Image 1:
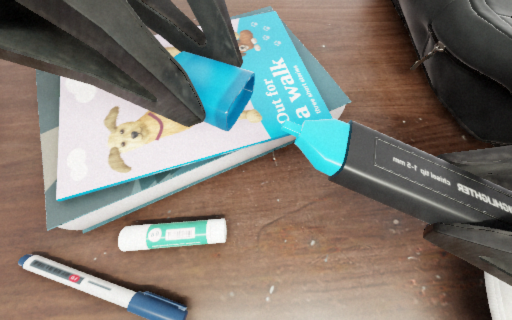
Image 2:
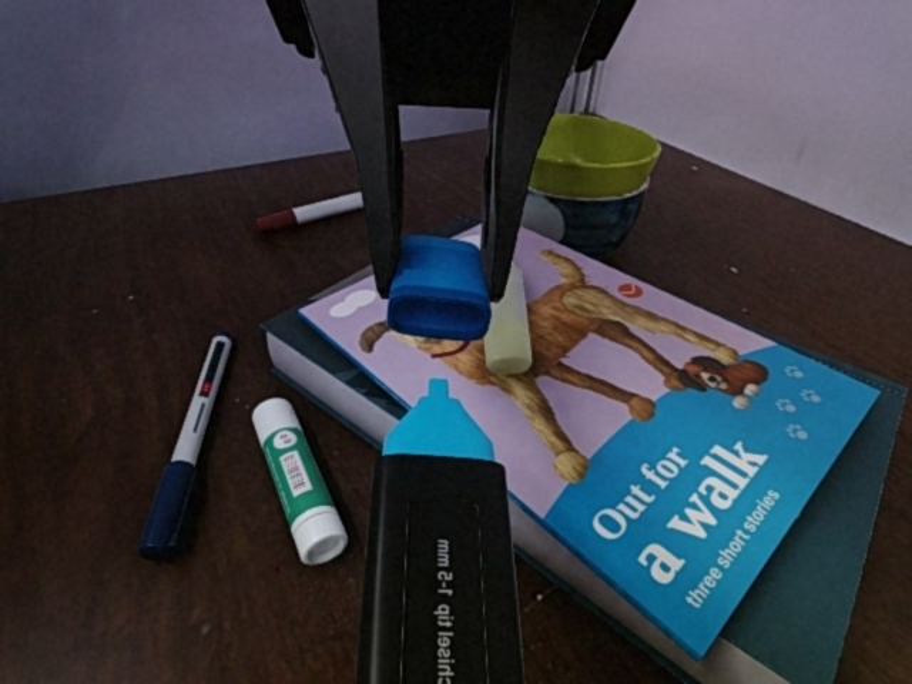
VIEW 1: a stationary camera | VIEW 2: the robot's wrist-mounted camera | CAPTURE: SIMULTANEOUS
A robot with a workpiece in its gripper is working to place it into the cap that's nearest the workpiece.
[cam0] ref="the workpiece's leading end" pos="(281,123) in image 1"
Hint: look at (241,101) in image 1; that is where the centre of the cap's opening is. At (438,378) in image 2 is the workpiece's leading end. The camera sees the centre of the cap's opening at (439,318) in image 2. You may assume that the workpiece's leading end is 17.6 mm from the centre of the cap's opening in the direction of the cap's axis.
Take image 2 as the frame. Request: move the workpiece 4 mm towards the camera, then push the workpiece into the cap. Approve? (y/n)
No. Swing the workpiece's rear end 6° towards the camera, pivoting on its leading end. Then make that move, and guide it straight in.
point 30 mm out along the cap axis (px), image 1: (314,128)
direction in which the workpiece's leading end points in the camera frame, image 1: [-0.91, -0.41, 0.03]
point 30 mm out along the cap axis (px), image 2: (438,404)
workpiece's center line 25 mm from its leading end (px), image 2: (438,471)
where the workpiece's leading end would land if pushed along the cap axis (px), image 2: (438,332)
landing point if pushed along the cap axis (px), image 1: (241,108)
